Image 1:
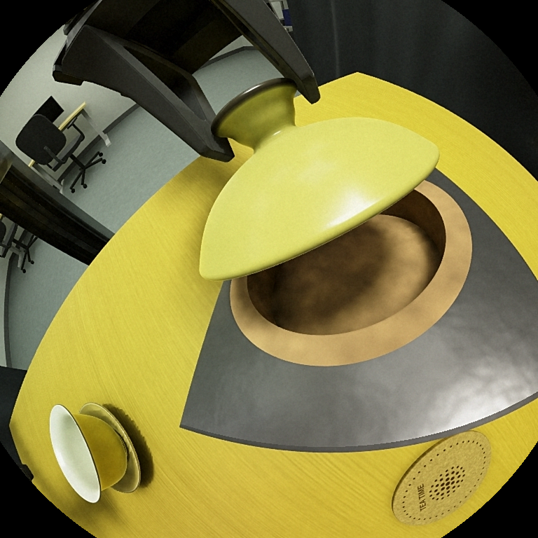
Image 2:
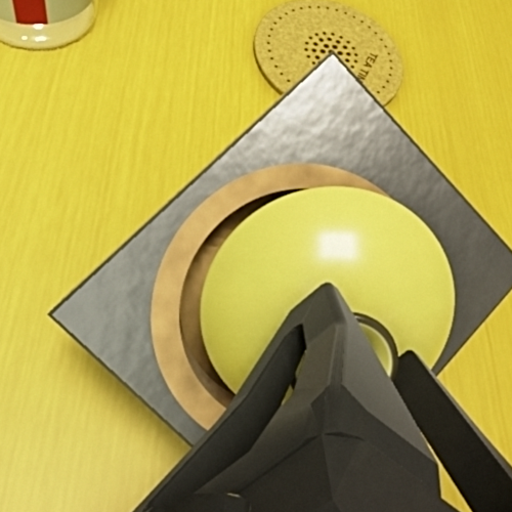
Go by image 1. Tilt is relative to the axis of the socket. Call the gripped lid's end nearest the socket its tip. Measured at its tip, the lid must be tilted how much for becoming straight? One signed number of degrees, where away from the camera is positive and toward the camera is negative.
+15°
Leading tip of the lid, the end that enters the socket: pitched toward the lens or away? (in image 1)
Toward the lens
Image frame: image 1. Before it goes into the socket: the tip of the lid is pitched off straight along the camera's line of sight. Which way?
Toward the lens
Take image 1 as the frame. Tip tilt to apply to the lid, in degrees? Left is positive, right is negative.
+3°
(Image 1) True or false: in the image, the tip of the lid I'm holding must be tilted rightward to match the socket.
False
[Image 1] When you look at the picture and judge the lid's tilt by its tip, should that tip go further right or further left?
The tip should go further left.
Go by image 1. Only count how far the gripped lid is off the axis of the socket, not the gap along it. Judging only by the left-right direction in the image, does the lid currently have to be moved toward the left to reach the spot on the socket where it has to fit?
No
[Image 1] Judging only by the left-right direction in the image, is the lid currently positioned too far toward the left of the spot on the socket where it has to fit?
Yes
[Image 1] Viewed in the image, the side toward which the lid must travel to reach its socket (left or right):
Right
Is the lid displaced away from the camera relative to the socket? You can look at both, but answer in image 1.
No
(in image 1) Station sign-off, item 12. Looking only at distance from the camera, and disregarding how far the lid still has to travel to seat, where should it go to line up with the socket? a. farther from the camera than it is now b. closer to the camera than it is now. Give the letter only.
a
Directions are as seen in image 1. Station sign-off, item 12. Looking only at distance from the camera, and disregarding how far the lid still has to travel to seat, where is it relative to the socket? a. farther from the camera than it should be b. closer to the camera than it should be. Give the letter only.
b
